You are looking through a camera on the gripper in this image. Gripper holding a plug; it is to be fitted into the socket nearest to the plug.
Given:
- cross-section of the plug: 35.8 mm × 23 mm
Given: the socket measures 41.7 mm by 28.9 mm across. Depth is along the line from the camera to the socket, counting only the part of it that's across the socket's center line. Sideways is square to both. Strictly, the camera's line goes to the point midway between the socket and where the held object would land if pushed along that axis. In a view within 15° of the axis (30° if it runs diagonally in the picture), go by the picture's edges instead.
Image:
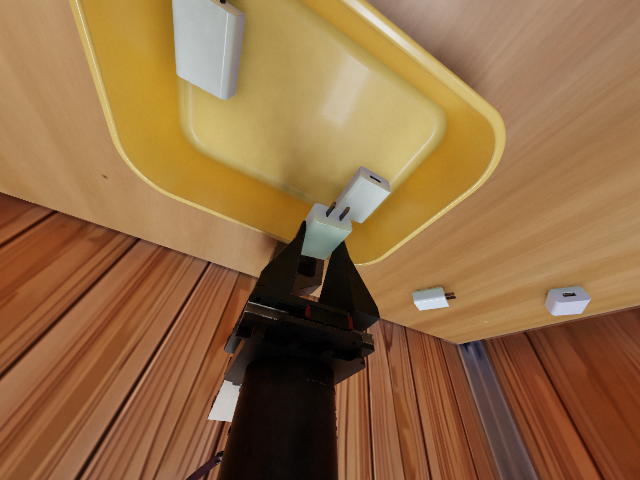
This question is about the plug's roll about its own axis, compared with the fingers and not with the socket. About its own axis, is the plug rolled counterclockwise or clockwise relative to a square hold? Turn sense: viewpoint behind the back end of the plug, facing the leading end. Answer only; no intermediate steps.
counterclockwise

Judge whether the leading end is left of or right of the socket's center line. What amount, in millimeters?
0.1 mm left

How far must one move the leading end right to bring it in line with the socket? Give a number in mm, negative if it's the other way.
0.1

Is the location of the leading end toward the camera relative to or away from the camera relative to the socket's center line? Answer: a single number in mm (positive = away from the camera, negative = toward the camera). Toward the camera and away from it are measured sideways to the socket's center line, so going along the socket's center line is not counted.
-4.9

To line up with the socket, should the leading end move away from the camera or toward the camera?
away

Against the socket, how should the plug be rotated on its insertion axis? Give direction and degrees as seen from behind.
Clockwise 10°

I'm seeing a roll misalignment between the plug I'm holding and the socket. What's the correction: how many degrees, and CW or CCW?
10° CW

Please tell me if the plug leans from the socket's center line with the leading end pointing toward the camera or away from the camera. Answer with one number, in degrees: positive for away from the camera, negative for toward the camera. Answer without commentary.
0
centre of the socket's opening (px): (299, 262)
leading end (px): (310, 247)
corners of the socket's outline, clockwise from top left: (285, 246), (317, 258), (314, 278), (279, 266)
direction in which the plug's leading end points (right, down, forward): [-0.44, 0.56, 0.70]
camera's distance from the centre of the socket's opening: 23.4 cm
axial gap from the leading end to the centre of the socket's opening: 37.2 mm
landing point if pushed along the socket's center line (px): (297, 264)
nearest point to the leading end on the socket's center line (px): (312, 244)
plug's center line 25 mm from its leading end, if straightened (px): (321, 232)
